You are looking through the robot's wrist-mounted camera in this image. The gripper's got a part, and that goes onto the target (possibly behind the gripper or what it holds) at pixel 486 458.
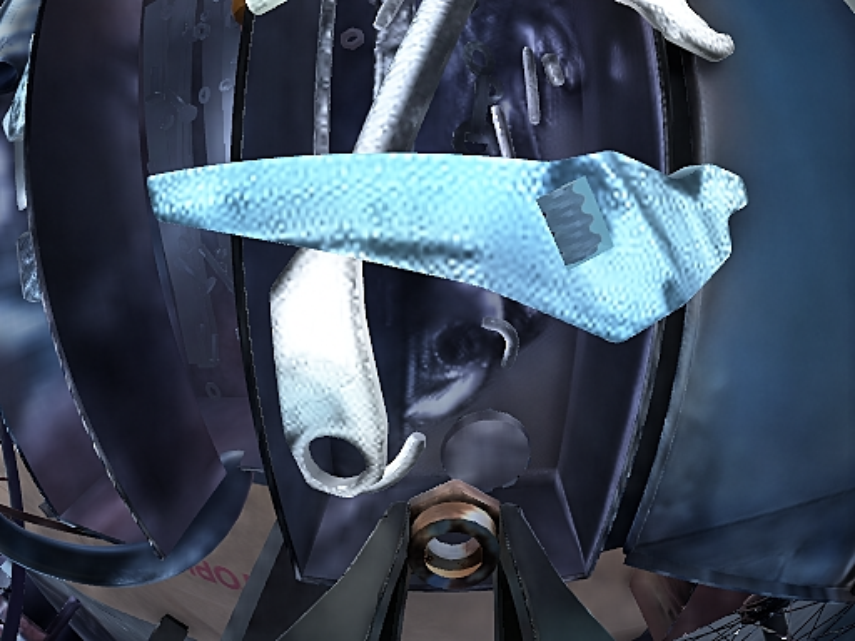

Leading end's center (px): [453, 522]
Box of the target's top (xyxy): [442, 421, 529, 491]
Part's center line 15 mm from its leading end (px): [453, 553]
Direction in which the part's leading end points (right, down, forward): [0.07, -0.01, 1.00]
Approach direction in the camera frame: [0.03, -0.27, 0.96]
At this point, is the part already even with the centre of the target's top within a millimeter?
No
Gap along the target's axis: 30 mm
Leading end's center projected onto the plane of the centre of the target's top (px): [451, 458]
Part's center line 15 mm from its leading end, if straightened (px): [455, 565]
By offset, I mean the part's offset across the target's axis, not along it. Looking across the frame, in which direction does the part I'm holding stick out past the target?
To the left.
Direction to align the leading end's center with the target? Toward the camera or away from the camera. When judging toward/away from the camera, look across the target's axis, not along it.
Away
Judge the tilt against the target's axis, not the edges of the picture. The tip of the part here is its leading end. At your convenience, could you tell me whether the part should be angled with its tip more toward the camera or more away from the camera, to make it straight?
Toward
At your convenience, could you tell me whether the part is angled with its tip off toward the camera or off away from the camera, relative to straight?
Away
